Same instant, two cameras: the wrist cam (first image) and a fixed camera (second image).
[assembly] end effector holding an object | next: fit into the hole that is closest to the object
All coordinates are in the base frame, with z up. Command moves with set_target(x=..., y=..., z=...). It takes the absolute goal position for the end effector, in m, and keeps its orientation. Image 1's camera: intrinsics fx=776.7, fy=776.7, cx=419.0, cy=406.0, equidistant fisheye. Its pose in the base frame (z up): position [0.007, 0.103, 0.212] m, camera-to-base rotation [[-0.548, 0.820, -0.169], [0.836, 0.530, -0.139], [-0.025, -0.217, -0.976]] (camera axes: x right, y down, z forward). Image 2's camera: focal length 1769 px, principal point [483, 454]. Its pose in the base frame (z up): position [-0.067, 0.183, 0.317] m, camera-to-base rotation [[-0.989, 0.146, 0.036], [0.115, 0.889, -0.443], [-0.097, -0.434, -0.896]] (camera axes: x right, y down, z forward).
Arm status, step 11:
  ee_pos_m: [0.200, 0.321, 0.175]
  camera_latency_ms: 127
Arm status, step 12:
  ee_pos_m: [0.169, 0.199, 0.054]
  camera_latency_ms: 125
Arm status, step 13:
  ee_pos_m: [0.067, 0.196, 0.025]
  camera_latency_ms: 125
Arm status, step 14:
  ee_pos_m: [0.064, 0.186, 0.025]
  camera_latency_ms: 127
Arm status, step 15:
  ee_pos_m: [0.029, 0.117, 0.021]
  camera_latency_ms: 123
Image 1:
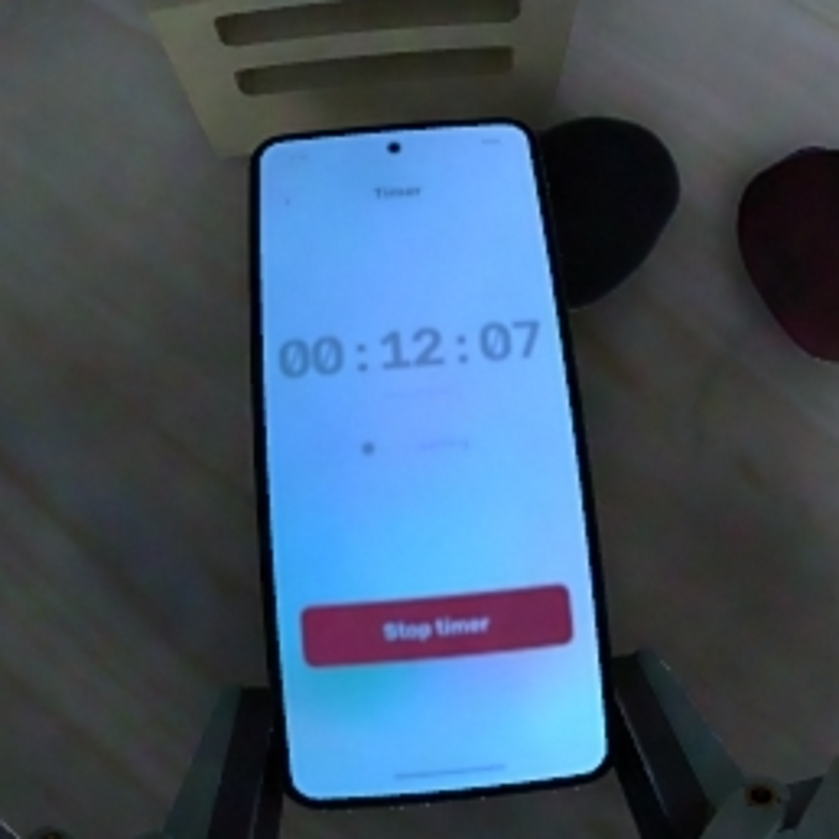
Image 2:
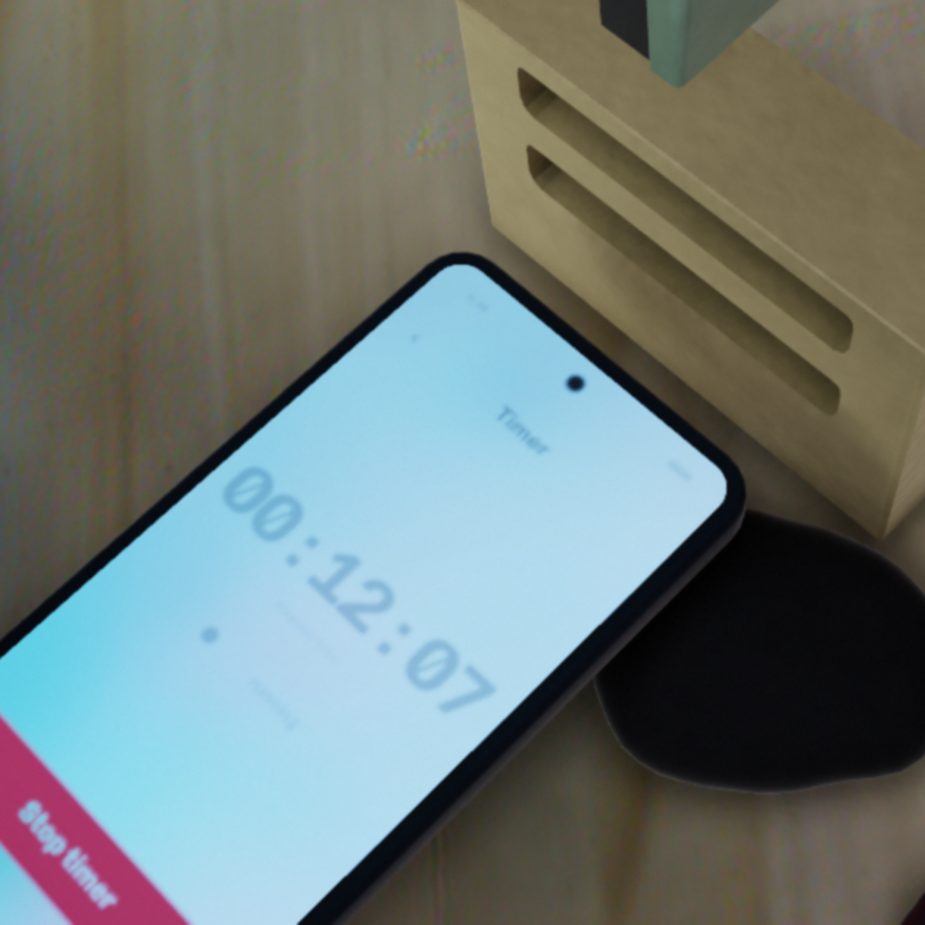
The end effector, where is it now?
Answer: [0.029, 0.117, 0.021]

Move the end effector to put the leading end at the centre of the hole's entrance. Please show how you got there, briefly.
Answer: Now at [0.029, 0.117, 0.021]
Move by [-0.015, -0.016, 0.000]
x: 0.029 - 0.015 = 0.014
y: 0.117 - 0.016 = 0.101
z: 0.021 + 0.000 = 0.021
So: set_target(x=0.014, y=0.101, z=0.021)
